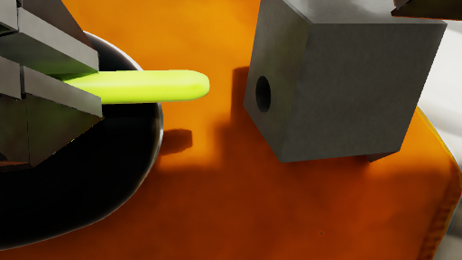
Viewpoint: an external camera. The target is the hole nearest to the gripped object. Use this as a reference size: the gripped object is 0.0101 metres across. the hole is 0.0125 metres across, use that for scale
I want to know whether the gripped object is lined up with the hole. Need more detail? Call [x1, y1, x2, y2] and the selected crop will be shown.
[70, 0, 280, 210]
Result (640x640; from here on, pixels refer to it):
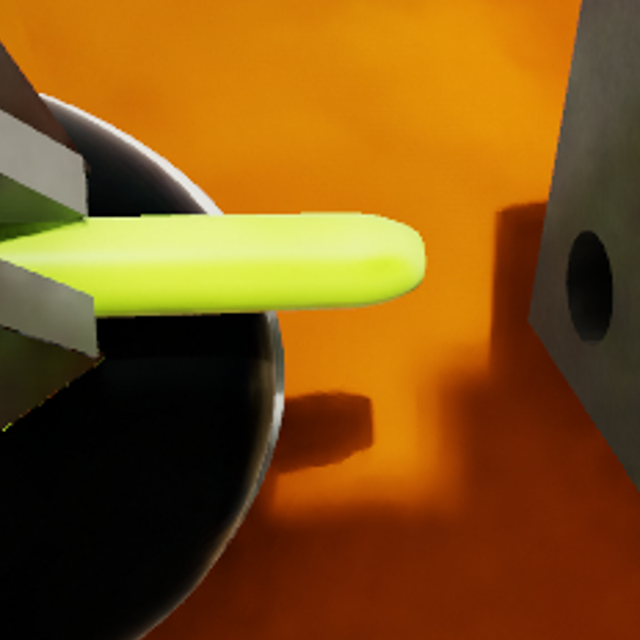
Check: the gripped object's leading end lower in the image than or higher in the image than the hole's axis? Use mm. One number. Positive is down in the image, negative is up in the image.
-4
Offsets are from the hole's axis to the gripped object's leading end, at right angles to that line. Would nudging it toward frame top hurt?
Yes
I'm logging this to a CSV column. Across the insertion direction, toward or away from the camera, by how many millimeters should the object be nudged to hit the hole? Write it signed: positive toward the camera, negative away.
5
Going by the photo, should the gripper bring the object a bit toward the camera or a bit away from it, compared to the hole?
A bit toward the camera, 5 mm.
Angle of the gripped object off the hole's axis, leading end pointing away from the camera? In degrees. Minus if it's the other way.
1.1
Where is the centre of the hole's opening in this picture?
[589, 288]
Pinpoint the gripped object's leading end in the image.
[417, 259]
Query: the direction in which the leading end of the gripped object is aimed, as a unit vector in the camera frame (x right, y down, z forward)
[0.93, -0.05, 0.35]
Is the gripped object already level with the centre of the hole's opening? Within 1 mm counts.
No
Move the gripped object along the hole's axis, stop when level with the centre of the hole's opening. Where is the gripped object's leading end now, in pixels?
[568, 253]
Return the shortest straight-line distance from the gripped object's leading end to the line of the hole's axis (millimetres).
7 mm
